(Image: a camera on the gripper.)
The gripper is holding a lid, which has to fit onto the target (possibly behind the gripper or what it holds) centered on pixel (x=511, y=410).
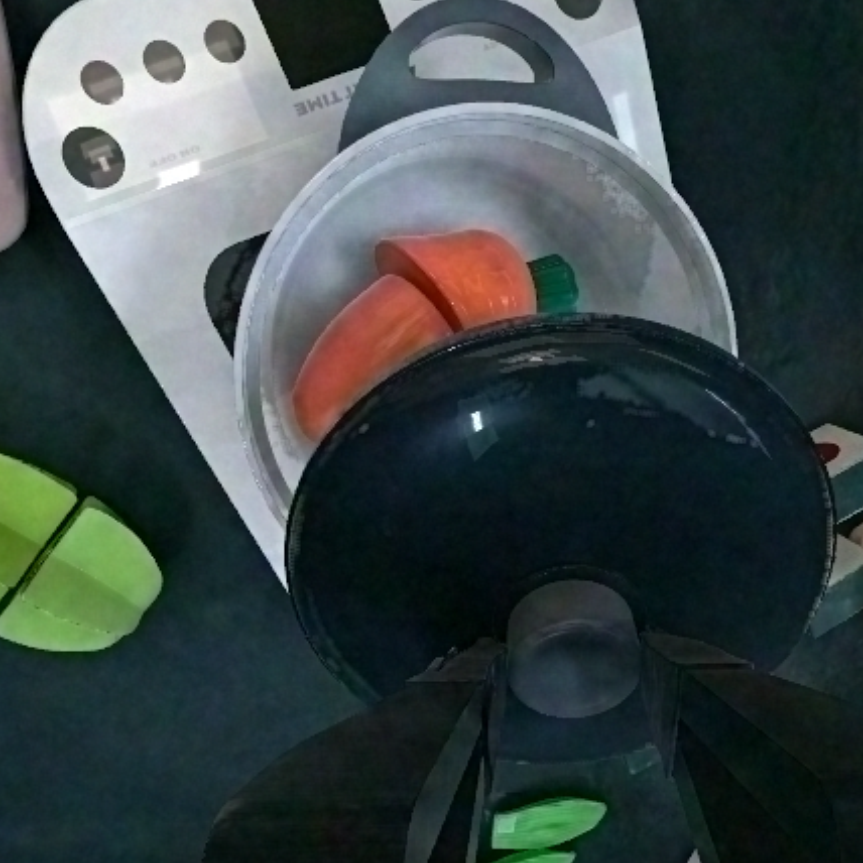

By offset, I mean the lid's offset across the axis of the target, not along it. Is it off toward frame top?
No

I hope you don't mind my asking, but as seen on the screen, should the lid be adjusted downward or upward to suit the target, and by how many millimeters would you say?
Upward, 31 mm

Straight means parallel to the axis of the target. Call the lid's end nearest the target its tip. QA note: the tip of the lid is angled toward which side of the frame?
Right

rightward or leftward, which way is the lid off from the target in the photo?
rightward

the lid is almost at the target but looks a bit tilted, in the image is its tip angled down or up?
its tip is angled up.

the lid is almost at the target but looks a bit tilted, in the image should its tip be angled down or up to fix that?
its tip should be angled down.

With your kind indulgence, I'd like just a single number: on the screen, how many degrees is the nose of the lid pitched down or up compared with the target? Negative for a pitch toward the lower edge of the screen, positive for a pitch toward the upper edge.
+13.4°
